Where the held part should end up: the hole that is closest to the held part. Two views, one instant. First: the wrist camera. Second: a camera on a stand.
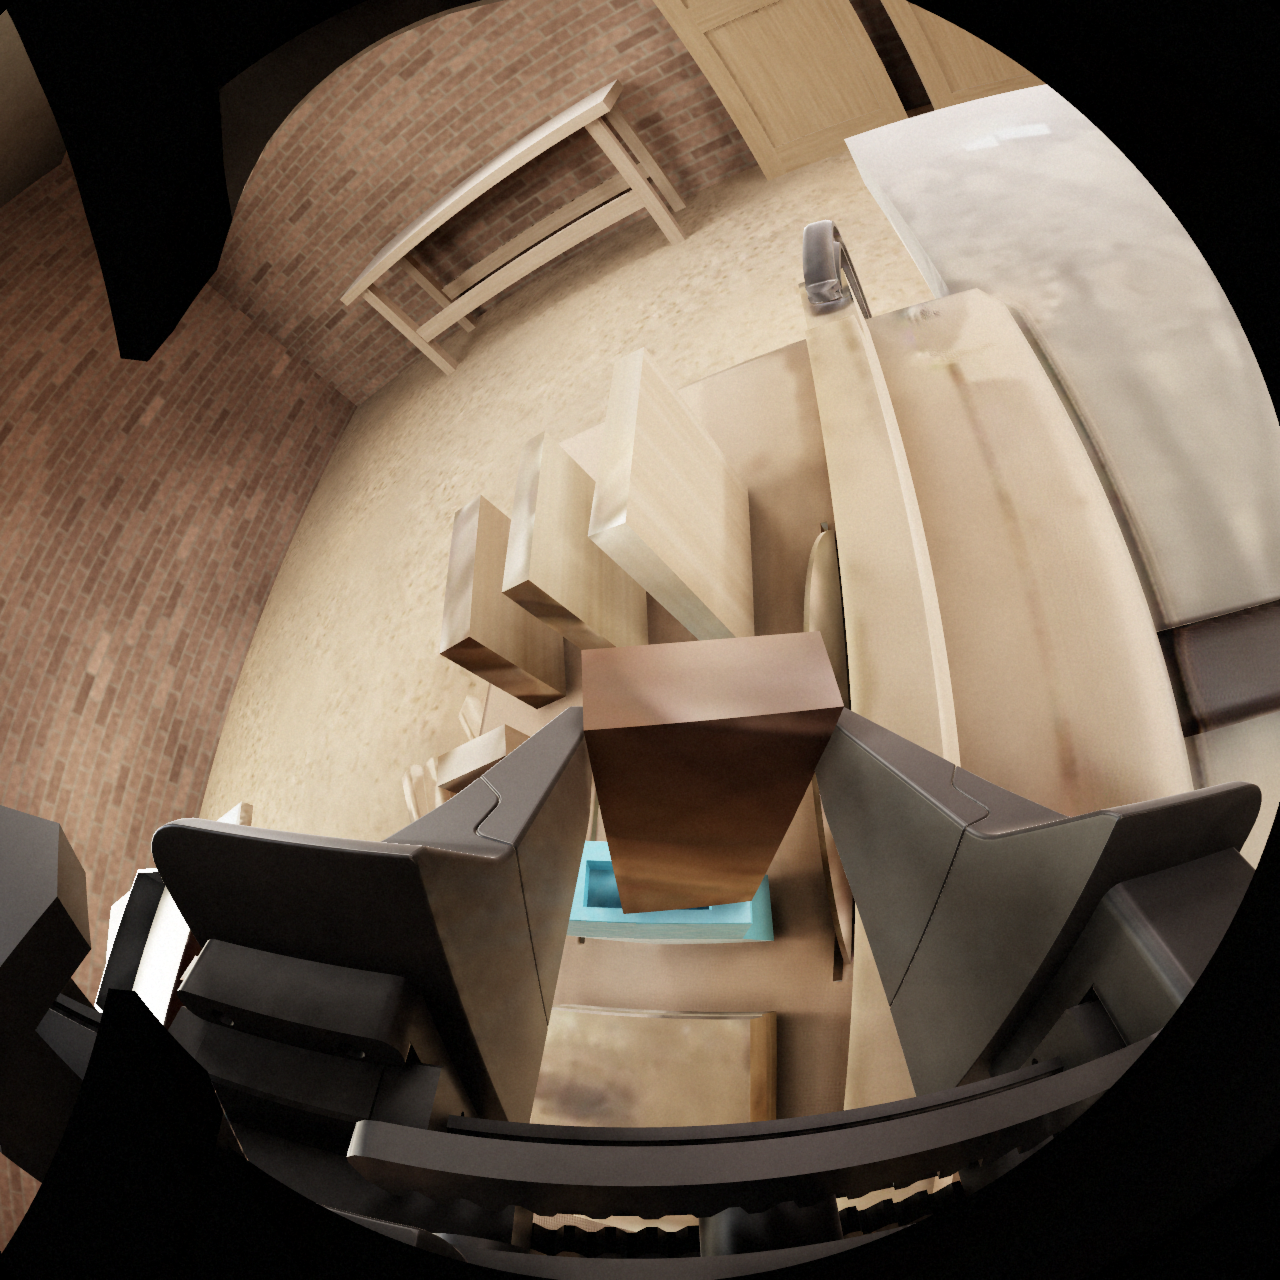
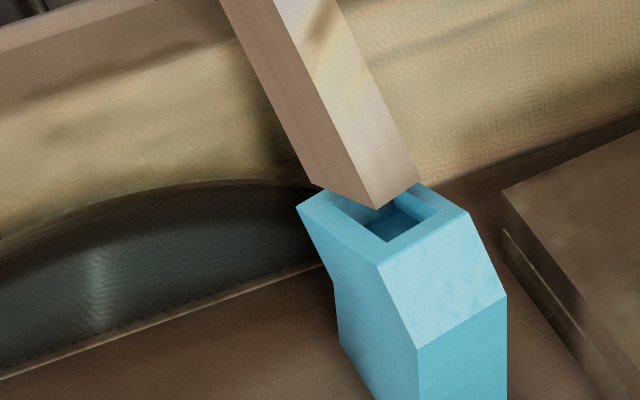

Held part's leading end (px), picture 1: [685, 885]
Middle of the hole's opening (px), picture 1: [647, 885]
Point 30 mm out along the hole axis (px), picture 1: [646, 857]
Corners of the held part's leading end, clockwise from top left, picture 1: [620, 868], [744, 856], [751, 900], [623, 914]
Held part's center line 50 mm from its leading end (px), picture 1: [692, 831]
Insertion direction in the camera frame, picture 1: [0.03, 0.63, 0.78]
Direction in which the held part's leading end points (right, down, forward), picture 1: [0.03, 0.63, 0.77]
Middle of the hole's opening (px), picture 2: [383, 208]
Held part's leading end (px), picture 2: [364, 181]
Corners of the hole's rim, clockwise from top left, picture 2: [332, 204], [381, 175], [438, 211], [386, 243]
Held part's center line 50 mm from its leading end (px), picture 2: [291, 31]
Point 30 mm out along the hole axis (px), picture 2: [340, 118]
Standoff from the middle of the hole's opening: 4.8 mm
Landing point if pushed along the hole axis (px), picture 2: [371, 195]
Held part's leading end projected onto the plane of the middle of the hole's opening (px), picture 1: [684, 889]

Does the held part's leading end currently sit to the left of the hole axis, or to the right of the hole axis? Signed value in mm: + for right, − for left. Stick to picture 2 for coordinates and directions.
-1.6

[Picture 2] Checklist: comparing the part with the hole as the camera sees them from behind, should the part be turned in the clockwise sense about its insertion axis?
Yes

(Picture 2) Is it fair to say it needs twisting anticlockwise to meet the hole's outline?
No

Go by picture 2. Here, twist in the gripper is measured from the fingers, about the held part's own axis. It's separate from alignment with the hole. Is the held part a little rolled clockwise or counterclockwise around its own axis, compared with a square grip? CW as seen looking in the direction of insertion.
Counterclockwise

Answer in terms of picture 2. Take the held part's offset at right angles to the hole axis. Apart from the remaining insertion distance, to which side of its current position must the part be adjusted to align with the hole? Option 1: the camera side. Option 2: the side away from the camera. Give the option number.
1

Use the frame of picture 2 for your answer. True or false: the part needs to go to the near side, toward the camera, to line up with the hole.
True

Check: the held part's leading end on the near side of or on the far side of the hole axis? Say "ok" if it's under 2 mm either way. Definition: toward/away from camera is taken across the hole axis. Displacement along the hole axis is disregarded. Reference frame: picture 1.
ok
